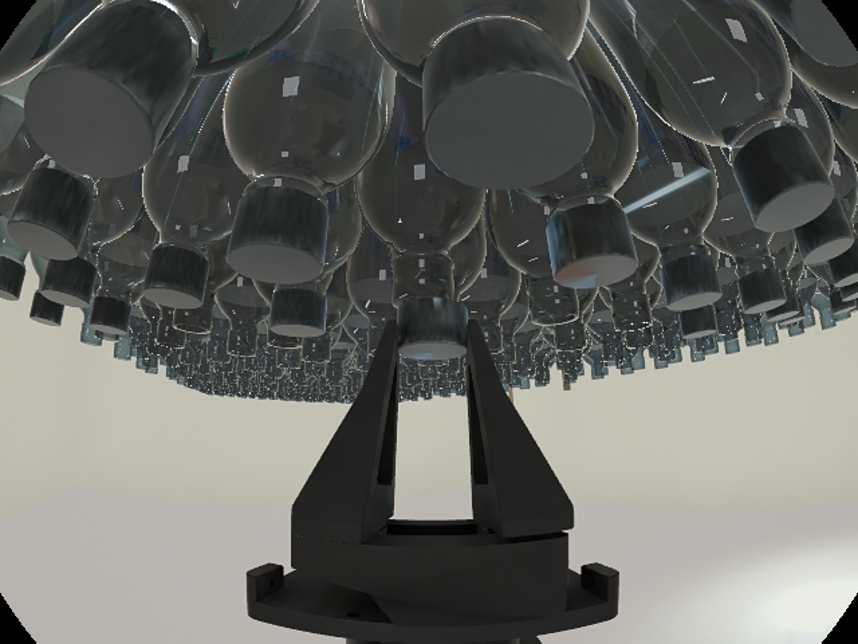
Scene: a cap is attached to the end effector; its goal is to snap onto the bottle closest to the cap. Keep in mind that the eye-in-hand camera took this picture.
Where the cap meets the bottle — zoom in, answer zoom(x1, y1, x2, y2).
zoom(350, 250, 490, 390)
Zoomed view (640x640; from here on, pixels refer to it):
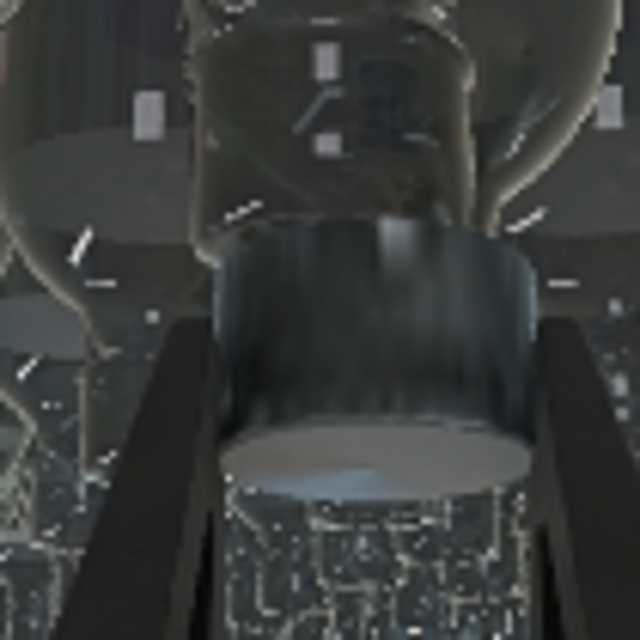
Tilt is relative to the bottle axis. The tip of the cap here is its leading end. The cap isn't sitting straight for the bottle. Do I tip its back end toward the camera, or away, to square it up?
Away
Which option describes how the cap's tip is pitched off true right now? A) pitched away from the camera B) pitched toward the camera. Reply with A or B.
A
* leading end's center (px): (375, 280)
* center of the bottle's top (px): (332, 250)
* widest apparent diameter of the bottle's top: 278 px
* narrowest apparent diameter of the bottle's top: 83 px
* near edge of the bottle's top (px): (329, 204)
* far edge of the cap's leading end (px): (374, 332)
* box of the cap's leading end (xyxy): [218, 218, 531, 331]
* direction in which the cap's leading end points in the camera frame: [0.00, -0.94, 0.33]
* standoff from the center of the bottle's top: 2.4 mm
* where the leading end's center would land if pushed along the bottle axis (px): (374, 254)
